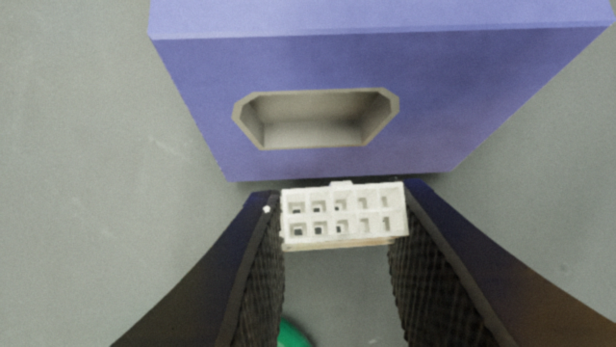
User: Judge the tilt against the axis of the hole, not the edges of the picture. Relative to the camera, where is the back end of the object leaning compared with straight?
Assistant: Away from the camera
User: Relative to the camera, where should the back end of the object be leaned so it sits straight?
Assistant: Toward the camera
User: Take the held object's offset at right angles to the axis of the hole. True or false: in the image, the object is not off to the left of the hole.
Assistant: True
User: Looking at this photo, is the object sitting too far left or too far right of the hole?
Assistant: It's sitting too far right.
